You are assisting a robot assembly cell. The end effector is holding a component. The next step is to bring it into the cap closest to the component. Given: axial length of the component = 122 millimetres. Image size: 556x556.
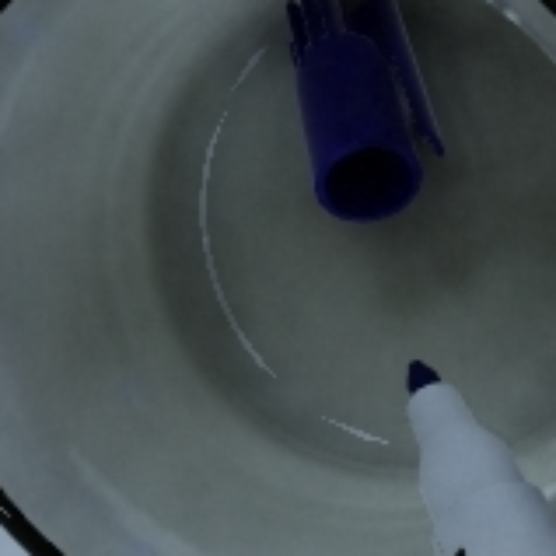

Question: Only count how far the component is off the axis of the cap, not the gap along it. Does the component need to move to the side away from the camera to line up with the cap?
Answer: No
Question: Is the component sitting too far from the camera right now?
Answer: Yes
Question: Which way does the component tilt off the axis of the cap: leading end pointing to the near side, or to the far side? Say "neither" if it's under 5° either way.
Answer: neither
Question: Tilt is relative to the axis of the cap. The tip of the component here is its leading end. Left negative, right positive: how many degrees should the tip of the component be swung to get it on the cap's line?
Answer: 8.5°
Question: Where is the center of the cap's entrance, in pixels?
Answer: (369, 183)
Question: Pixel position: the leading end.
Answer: (414, 363)
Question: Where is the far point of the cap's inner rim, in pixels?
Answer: (377, 215)
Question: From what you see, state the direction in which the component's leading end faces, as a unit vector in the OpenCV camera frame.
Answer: [-0.37, -0.73, 0.57]
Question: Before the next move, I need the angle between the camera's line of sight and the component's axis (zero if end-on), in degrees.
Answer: 49.0
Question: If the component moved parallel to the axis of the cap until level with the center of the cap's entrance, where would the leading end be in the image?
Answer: (371, 192)
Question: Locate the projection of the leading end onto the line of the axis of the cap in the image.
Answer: (411, 354)
